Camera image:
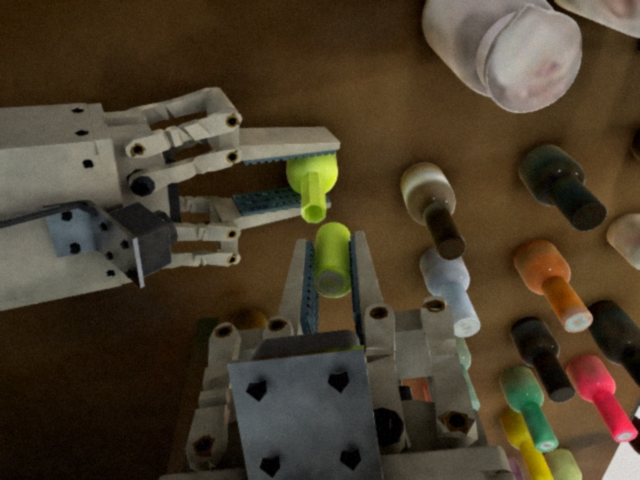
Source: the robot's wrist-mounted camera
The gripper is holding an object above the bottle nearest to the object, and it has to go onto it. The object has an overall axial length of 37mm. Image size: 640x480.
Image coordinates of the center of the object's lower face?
(333, 236)
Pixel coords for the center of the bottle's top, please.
(313, 213)
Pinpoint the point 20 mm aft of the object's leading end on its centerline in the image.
(333, 260)
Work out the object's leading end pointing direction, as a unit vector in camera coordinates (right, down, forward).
[0.02, -0.54, 0.84]
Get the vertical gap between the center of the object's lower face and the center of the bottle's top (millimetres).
14.2
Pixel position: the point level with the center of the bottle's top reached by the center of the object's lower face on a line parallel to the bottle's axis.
(331, 220)
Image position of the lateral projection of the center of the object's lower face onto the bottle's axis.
(314, 229)
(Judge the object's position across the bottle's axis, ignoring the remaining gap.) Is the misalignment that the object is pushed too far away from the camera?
Yes
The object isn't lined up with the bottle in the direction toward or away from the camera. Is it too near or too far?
Too far
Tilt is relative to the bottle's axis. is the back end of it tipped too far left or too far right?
left
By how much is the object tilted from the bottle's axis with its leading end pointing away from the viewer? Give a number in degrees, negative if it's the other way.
+3
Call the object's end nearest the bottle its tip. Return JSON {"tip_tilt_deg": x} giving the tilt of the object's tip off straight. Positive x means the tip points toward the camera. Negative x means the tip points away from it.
{"tip_tilt_deg": -3}
